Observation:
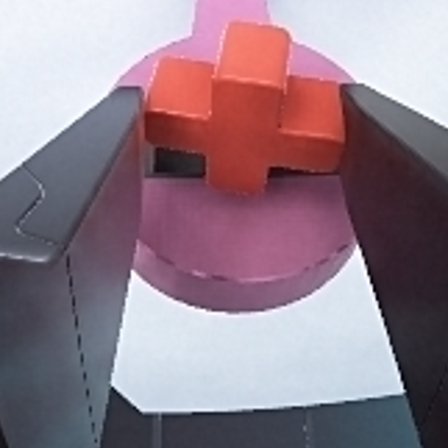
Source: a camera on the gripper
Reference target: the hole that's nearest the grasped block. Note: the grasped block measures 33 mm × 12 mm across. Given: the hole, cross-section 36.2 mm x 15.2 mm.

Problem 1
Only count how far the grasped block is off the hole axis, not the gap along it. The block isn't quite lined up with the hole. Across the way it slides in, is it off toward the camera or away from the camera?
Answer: toward
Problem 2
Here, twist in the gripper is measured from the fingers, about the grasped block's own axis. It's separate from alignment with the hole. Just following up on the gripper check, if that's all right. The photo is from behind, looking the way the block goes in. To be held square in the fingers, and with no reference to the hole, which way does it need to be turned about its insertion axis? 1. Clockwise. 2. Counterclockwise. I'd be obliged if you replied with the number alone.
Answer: 2
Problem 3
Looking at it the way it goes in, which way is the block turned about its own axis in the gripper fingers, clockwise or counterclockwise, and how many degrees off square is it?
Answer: 12° clockwise
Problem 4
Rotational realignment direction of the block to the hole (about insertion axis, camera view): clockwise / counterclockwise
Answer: counterclockwise
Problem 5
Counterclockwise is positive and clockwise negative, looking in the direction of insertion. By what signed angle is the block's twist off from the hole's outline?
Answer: -12°
